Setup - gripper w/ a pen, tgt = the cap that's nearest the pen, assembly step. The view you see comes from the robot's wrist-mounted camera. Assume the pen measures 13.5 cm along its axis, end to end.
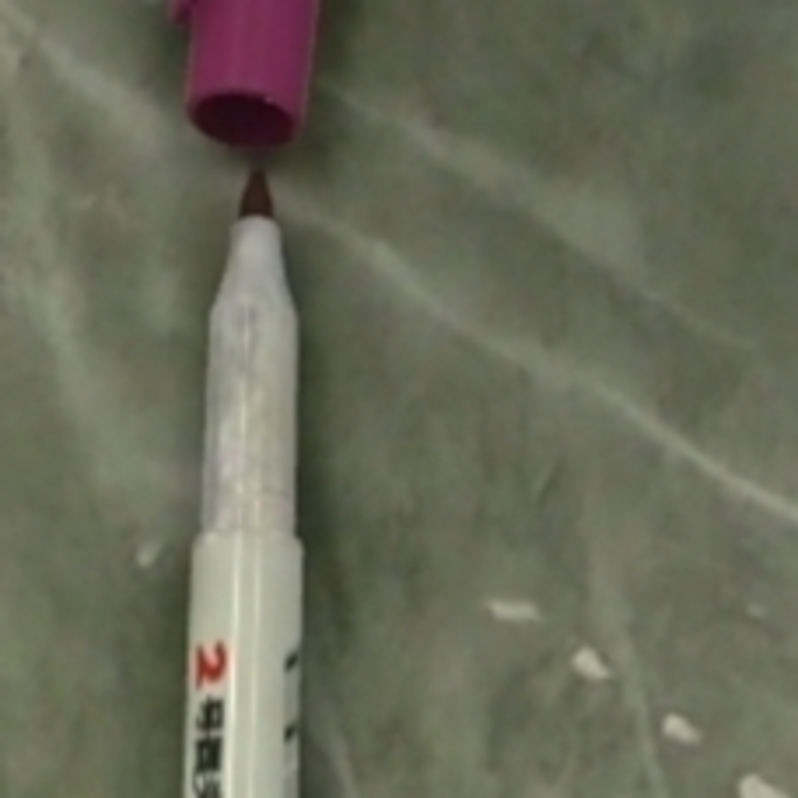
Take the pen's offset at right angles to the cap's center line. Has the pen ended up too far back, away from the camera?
Yes
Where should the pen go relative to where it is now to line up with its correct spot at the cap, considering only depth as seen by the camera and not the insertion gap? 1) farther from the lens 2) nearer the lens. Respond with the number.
2
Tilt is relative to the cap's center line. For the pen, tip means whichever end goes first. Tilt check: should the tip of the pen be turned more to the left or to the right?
right
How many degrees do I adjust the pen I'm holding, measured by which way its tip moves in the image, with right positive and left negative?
4°
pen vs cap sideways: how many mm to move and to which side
1.7 mm, left
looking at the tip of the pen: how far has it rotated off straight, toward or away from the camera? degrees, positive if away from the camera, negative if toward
+7°
